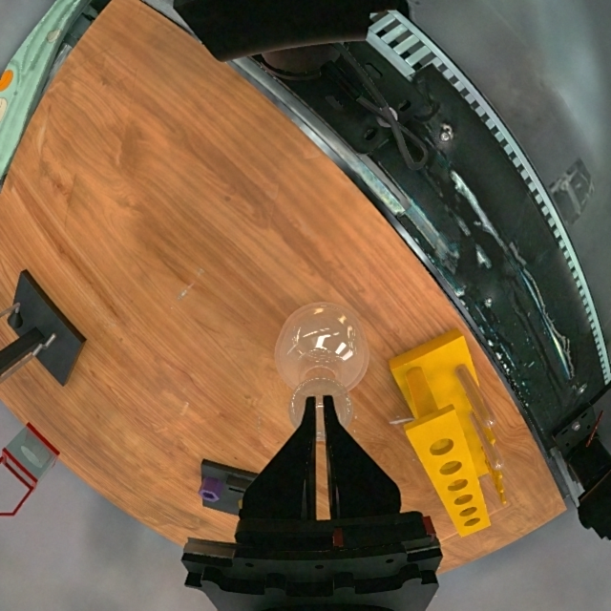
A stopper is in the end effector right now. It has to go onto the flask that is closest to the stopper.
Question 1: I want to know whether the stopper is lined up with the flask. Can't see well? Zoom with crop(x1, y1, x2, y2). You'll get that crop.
crop(230, 310, 390, 470)
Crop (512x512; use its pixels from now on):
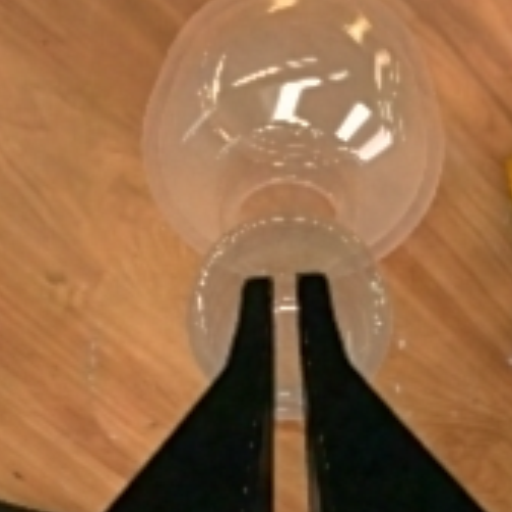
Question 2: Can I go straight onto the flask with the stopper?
Not yet. Swing the stopper's tail end 24.5° away from the camera, pivoting on its leading end. Shift the stopper 2 mm left. Then guide it straight on.
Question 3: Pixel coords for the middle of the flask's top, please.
(287, 229)
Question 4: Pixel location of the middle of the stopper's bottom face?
(289, 305)
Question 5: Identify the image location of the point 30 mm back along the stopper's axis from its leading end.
(289, 354)
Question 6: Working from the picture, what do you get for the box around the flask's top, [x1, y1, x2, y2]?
[220, 172, 354, 280]
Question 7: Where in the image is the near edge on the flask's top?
(290, 172)
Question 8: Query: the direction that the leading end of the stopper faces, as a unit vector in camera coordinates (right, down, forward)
[0.05, 0.04, 1.00]
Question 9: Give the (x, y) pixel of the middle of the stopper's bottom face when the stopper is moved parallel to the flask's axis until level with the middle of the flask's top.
(294, 227)
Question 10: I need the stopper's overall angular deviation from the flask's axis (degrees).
24.5°
